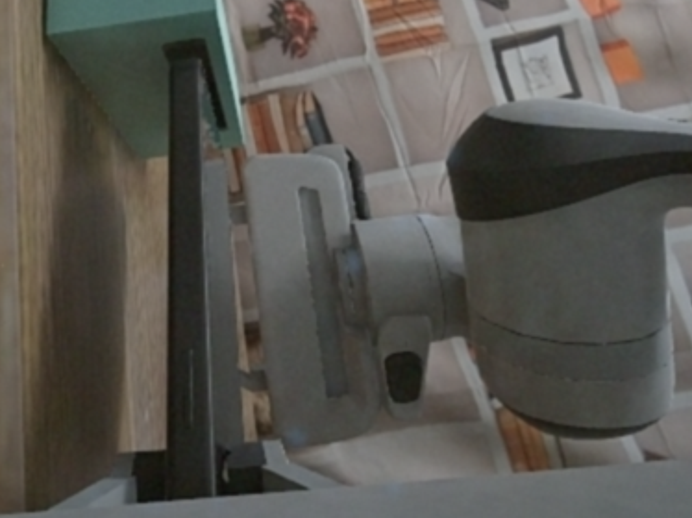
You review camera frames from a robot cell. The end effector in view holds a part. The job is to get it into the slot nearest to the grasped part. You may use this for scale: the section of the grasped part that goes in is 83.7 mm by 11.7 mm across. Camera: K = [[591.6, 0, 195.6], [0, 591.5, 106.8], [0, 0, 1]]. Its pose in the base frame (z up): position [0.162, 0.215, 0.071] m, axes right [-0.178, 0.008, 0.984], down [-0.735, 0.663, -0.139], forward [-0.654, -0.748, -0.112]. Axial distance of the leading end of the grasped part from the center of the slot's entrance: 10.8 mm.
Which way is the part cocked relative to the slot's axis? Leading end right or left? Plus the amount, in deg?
3° right

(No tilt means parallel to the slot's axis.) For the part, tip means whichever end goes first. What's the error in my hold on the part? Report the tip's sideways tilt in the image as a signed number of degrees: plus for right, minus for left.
3°

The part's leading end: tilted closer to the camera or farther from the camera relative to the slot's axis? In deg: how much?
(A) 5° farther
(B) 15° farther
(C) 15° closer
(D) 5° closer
B

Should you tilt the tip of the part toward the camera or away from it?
toward

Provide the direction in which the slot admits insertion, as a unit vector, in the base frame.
[0.43, -0.90, 0.00]

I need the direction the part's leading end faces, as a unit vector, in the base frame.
[0.18, -0.98, 0.02]

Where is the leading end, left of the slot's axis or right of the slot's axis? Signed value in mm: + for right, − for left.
-0.3

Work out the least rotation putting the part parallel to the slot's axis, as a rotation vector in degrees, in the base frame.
[1, 0, 15]

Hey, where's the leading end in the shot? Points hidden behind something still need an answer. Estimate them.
x=201, y=114

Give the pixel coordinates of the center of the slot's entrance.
x=200, y=94

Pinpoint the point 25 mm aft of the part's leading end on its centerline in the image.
x=203, y=166

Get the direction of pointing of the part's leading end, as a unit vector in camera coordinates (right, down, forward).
[-0.02, -0.79, 0.61]

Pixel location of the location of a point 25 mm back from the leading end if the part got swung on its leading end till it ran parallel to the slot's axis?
x=206, y=172

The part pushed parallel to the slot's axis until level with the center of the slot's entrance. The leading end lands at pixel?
x=199, y=91

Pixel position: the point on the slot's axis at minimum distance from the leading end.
x=202, y=117

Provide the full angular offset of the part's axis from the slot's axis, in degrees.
15
